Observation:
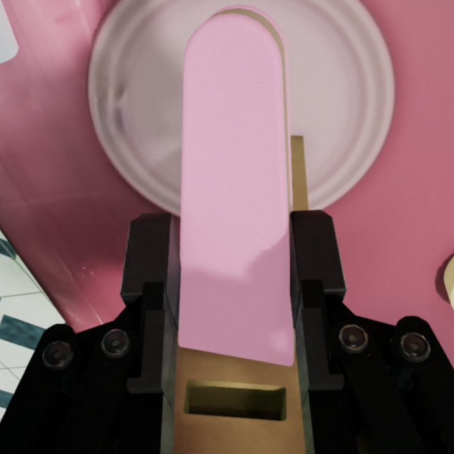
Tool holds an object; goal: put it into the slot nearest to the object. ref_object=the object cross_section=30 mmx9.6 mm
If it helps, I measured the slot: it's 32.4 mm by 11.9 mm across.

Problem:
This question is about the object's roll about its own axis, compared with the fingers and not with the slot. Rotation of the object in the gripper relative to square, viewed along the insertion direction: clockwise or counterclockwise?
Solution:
Clockwise
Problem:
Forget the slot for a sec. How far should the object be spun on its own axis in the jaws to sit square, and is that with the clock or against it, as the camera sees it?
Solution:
14.1 degrees against the clock
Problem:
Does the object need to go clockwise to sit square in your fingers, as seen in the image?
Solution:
No
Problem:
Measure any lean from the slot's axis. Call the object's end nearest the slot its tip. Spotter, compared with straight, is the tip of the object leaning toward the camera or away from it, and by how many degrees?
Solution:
Toward the camera, 7.8°
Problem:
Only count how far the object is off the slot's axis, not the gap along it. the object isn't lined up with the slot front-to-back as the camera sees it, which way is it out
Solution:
forward, toward the camera
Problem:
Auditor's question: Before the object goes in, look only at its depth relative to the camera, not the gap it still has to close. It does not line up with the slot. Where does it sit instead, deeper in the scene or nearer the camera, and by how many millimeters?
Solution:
Nearer the camera, 3.2 mm
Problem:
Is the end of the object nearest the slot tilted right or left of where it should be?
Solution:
right
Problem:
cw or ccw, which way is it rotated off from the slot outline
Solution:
cw
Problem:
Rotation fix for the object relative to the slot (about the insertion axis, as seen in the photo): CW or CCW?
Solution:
CCW
